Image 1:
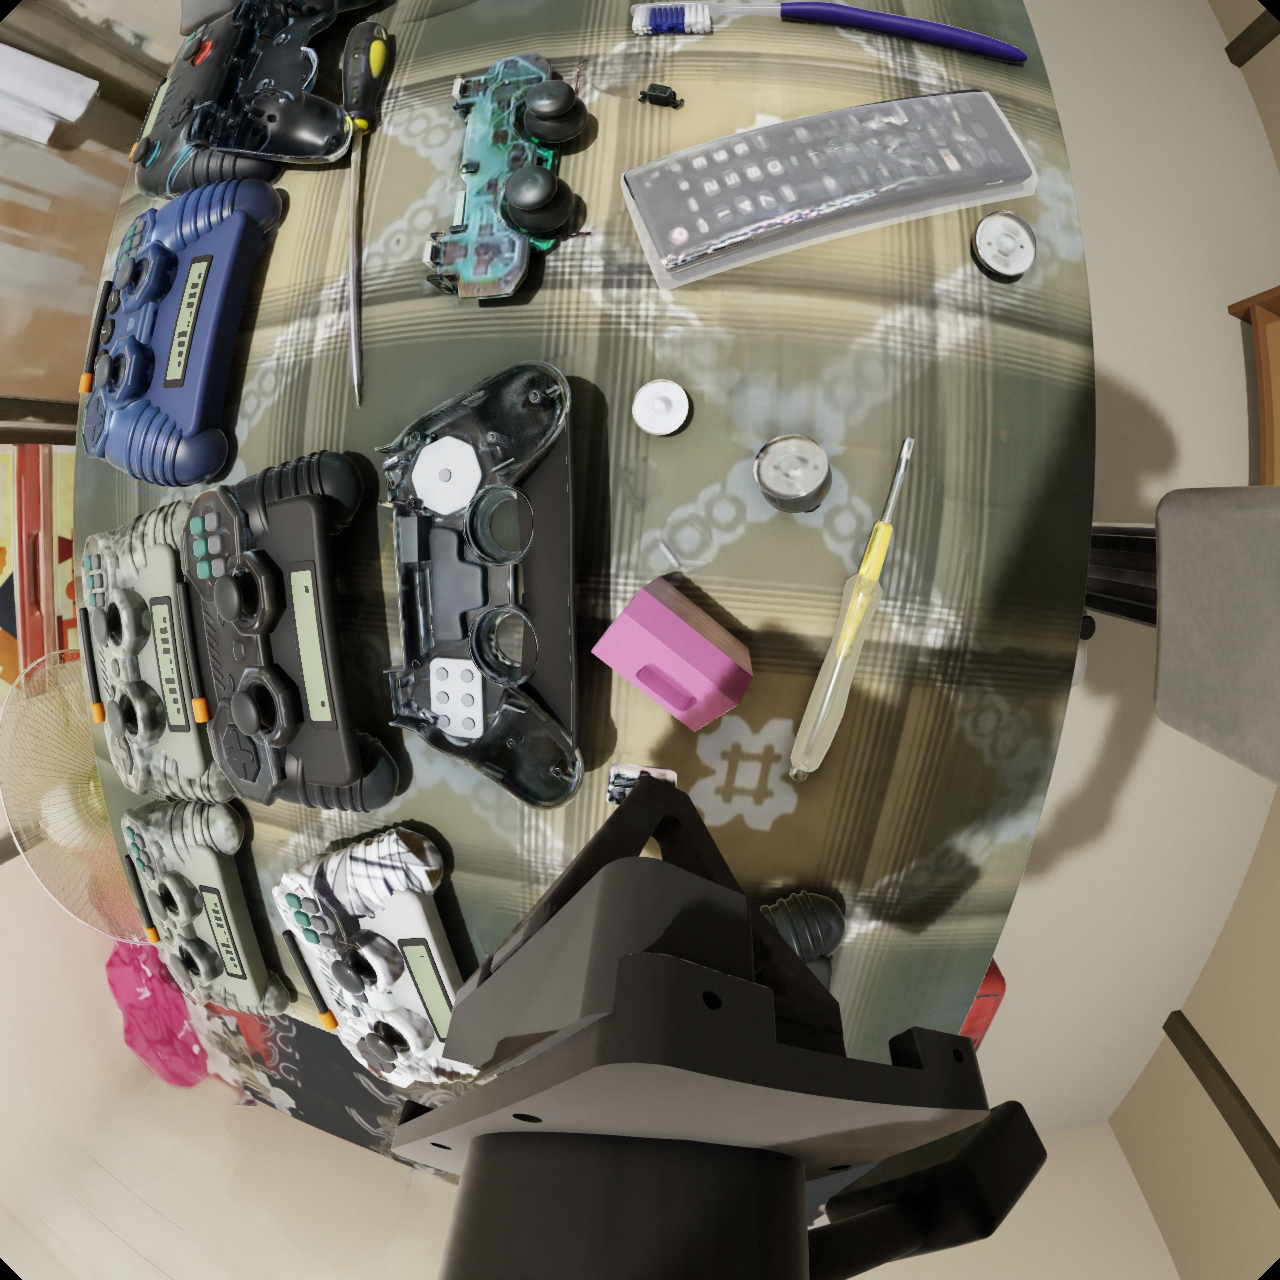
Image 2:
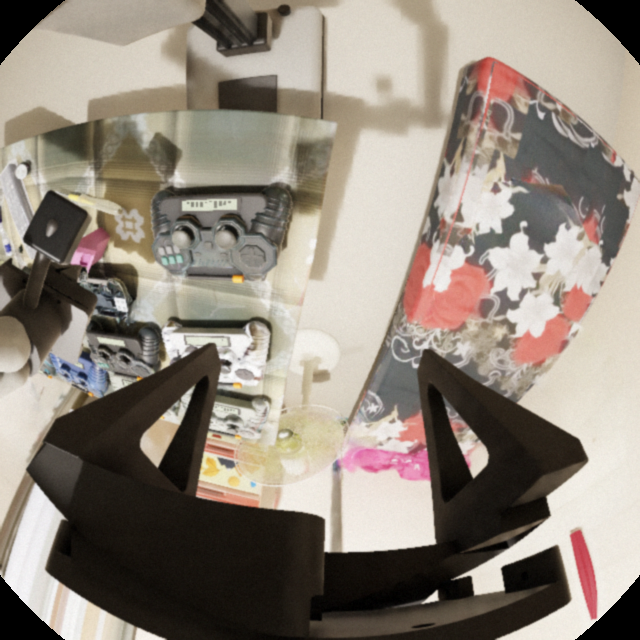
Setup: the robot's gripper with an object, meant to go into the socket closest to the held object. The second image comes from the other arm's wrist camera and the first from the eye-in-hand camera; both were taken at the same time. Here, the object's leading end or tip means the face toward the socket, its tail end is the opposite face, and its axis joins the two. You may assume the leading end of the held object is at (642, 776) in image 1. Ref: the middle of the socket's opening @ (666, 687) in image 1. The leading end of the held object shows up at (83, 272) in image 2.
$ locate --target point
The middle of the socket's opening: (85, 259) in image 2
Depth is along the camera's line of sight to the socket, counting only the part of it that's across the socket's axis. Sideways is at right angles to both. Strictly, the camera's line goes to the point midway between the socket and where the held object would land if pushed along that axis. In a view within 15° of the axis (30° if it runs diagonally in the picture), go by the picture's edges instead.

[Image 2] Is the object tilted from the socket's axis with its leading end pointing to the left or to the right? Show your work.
Leading end at (83, 272)
10 mm back along its center line: (81, 275)
If it were straight, that would be at (83, 278)
The difference has a component of 1.7 px to the left
At about 0.78 px/mm, that's 1.7 / 0.78 = 2.2 mm
Its tail end leans asin(2.2 / 10) = 13° that way, so its leading end points to the right
Answer: Right
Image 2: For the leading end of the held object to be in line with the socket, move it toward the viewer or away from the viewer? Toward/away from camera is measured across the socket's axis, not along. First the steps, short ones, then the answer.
Image 2: leading end at (83, 272), socket at (85, 259)
Image 1: leading end at (642, 776), socket at (666, 687)
Let g be the gap along the axis, d the offset away from image 2's camera, and s the offset to the right in image 2
s ≈ -1.1 mm
In image 2 it looks 15.1 mm out along the axis: 0.67 g + 0.74 d = 15.1
In image 1 it looks 7.6 mm across the axis (right is positive): -1.0 d + 0.06 s = 7.6
Solving: g = 31.0 mm, d = -7.7 mm
Answer: Away
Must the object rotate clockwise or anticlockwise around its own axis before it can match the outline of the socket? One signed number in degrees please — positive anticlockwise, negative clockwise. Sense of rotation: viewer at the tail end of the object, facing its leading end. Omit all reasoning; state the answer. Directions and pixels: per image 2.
-21
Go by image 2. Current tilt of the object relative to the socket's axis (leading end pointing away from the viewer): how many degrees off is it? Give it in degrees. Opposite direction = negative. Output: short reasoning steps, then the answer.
Leading end at (83, 272)
10 mm back along its center line: (81, 275)
If it were straight, that would be at (83, 278)
The difference has a component of 2.5 px toward the viewer
At about 0.62 px/mm, that's 2.5 / 0.62 = 4.0 mm
Its tail end leans asin(4.0 / 10) = 24° that way, so its leading end points away from the viewer
Answer: +24
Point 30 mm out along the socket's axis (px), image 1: (619, 761)
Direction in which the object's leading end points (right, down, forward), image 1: [0.03, -0.67, 0.74]
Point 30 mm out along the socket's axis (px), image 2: (84, 276)
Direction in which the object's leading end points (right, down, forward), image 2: [-0.50, -0.48, 0.72]
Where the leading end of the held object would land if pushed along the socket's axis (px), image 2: (84, 255)
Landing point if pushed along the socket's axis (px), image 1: (688, 698)
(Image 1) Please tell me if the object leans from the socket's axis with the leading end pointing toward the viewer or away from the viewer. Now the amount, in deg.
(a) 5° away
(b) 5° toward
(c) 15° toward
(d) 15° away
d
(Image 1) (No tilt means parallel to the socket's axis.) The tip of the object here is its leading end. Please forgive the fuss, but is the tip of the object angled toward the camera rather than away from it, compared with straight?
No
